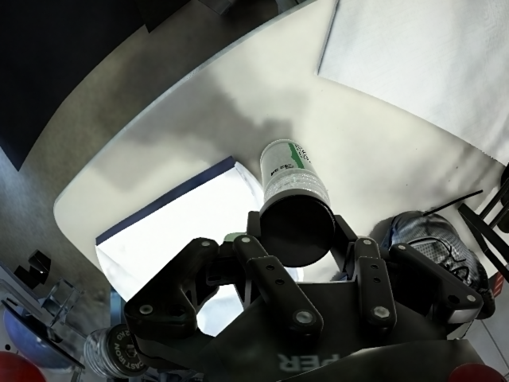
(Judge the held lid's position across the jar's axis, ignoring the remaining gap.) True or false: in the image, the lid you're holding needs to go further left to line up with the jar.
False
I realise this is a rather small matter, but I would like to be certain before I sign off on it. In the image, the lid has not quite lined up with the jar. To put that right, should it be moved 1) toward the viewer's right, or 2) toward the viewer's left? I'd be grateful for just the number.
1
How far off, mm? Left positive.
5 mm
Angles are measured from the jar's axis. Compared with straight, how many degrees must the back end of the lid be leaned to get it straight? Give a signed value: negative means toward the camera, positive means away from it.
+11°
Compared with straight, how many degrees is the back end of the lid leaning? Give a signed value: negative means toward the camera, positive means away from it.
-11°
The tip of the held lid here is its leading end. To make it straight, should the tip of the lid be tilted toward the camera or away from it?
The tip should be tilted 11° toward the camera.
